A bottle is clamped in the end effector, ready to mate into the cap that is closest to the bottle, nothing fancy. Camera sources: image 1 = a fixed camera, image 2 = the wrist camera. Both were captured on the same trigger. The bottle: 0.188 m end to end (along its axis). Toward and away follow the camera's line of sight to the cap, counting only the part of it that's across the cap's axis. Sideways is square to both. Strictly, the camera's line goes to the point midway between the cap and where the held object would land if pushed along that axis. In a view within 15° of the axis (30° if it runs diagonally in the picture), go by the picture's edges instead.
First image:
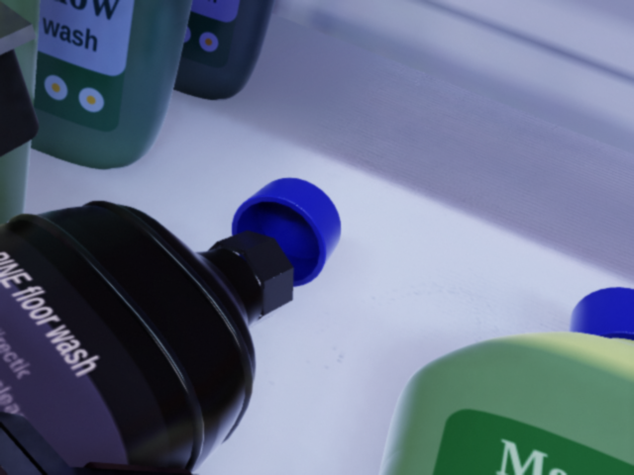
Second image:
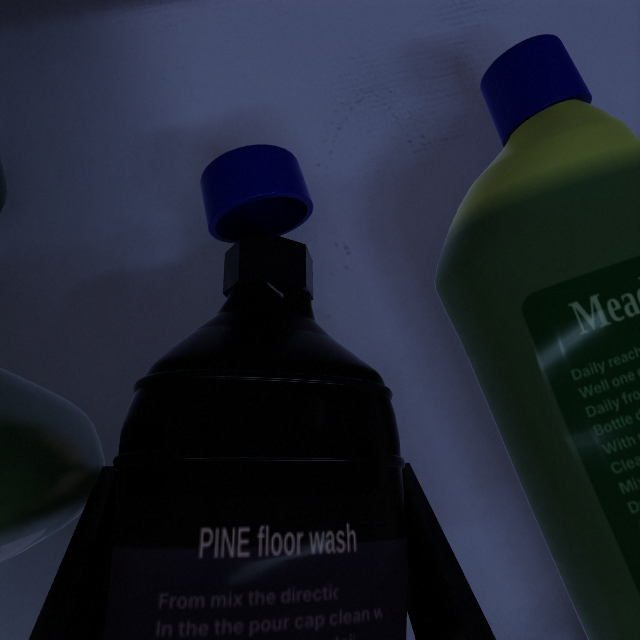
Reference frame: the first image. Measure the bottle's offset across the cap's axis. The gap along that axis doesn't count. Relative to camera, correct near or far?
Near
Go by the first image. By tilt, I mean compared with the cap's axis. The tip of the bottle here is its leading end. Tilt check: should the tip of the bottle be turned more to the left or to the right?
left
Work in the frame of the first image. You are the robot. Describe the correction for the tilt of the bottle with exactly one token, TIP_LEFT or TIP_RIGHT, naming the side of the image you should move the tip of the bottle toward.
TIP_LEFT
